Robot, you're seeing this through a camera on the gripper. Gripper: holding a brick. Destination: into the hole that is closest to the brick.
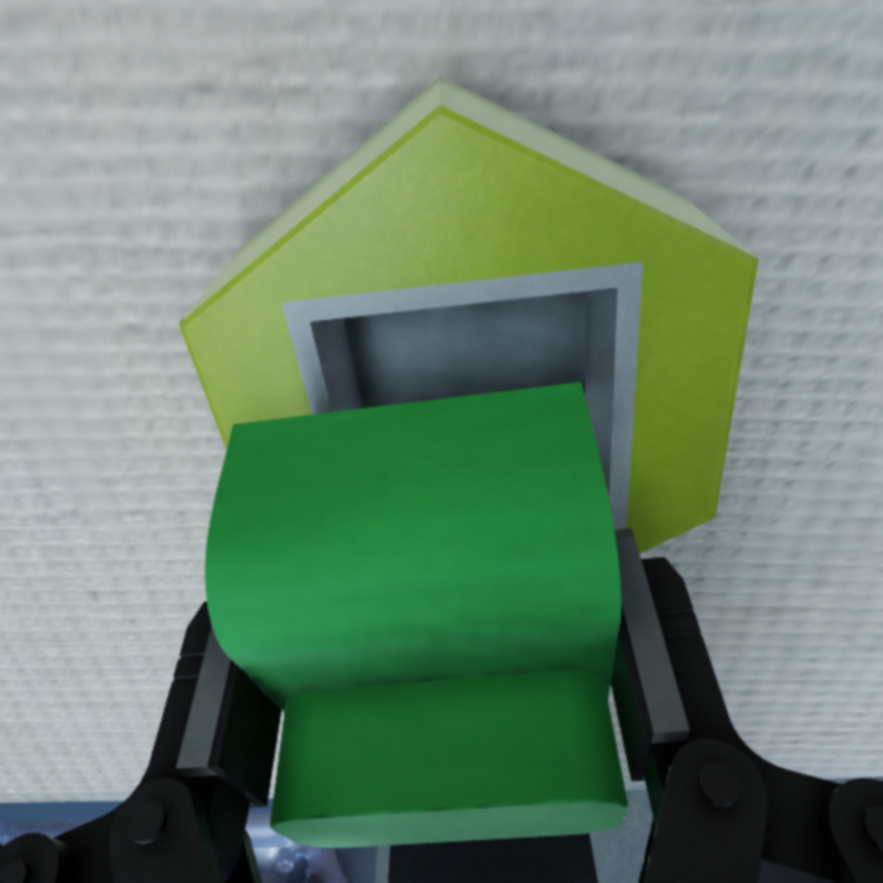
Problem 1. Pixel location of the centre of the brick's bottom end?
(430, 504)

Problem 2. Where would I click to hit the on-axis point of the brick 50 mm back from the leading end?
(435, 758)

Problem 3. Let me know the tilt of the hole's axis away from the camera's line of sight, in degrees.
34°

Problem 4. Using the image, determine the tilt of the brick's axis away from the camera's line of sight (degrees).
55°

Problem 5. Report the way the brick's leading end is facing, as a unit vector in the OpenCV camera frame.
[-0.03, -0.76, 0.65]

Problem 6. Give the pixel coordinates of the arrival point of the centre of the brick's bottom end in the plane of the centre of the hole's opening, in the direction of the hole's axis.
(431, 443)

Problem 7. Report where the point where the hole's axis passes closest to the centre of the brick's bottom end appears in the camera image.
(479, 492)

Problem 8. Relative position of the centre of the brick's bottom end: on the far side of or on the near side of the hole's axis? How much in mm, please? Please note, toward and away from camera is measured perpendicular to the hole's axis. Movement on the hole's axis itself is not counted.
Far side, 3 mm

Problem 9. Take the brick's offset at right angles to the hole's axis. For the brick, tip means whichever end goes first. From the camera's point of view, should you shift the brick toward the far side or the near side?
The near side

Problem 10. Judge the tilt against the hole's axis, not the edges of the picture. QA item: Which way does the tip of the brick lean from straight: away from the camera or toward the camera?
The tip leans 15° toward the camera.

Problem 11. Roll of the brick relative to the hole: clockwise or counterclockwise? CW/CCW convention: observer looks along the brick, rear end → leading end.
Counterclockwise

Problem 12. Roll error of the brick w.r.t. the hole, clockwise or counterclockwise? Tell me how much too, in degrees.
Counterclockwise, 2°

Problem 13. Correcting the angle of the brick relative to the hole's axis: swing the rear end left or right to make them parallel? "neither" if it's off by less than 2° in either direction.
neither

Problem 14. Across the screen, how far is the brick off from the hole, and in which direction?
10 mm to the left
